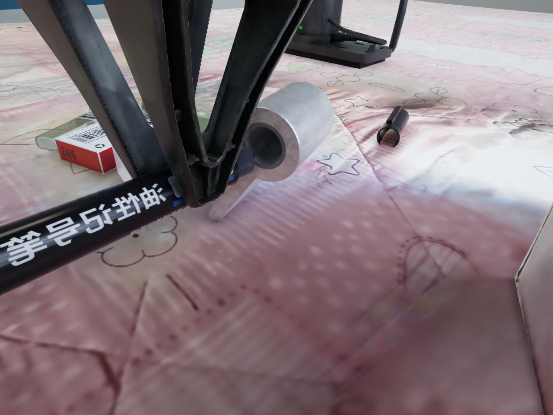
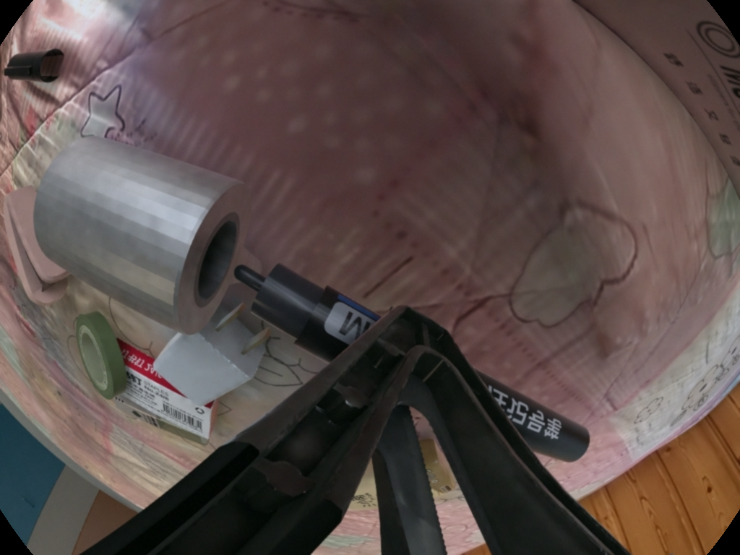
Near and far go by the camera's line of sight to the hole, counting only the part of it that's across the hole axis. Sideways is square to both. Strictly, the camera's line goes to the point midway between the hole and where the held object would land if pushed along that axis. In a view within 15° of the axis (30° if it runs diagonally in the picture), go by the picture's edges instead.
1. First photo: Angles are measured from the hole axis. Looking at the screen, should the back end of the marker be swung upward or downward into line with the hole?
downward
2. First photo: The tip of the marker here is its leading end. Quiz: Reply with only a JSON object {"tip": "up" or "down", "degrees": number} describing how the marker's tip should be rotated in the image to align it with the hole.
{"tip": "up", "degrees": 10}
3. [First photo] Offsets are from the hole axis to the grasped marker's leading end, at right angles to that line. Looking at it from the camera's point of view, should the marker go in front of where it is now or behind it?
front
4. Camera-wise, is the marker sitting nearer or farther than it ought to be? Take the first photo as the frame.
farther
